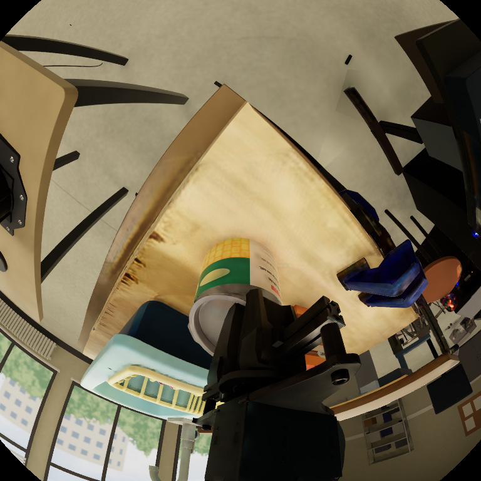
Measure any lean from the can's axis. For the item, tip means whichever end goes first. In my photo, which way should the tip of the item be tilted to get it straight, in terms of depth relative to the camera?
Toward the camera
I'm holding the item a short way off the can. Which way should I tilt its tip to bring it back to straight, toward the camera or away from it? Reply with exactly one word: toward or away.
toward
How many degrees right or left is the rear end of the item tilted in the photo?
19° left.
